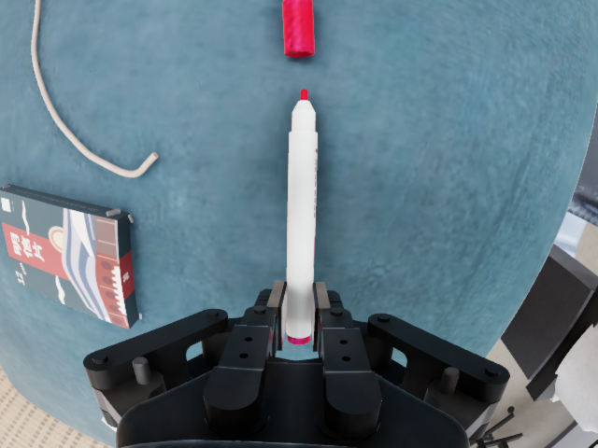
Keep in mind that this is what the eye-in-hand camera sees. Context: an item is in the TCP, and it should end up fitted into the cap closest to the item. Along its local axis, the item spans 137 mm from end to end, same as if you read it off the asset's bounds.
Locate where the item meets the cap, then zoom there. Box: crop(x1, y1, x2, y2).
crop(230, 20, 370, 160)
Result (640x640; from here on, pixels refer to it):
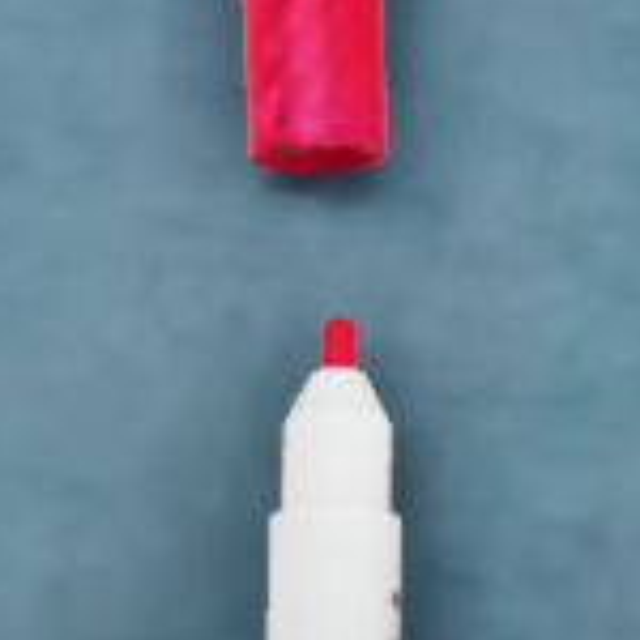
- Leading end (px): (339, 318)
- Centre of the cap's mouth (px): (319, 159)
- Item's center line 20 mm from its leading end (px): (336, 483)
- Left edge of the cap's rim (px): (259, 162)
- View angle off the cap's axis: 79.0°
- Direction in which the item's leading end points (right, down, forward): [0.02, -0.99, -0.11]
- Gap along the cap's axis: 19.2 mm
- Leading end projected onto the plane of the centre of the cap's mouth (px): (333, 159)
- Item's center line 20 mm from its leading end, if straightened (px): (346, 488)
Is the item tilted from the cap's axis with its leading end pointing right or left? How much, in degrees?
3.3° right
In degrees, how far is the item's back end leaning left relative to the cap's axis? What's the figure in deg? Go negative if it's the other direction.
+3.3
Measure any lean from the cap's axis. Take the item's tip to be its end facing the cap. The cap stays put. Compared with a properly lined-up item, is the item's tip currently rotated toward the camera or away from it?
The tip is rotated 16.1° away from the camera.
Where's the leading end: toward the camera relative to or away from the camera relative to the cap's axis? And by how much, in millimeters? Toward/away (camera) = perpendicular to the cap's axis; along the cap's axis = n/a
Hard to tell from this view: somewhere between 5.0 mm toward and 6.0 mm away. A closer look or another angle would help.
